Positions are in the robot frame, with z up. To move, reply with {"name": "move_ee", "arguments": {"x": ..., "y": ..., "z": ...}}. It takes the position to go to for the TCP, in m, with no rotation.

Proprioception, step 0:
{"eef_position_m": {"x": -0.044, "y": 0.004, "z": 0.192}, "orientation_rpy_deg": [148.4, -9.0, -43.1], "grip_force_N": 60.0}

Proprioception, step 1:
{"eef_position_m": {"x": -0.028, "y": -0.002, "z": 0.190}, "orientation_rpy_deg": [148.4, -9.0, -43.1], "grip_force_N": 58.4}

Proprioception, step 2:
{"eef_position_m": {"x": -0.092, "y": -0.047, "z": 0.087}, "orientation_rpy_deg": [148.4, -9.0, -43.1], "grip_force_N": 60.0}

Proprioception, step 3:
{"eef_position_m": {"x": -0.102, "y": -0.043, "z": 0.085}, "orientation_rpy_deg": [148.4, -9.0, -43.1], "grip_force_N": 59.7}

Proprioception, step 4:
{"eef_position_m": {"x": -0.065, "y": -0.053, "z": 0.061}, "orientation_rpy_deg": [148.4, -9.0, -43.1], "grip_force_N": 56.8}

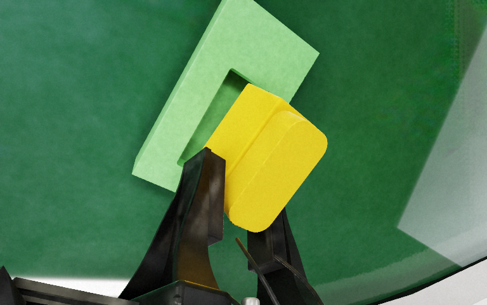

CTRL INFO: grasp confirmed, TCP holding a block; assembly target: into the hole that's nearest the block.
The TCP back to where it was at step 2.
{"name": "move_ee", "arguments": {"x": -0.092, "y": -0.047, "z": 0.087}}
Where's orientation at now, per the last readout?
[148.4, -9.0, -43.1]
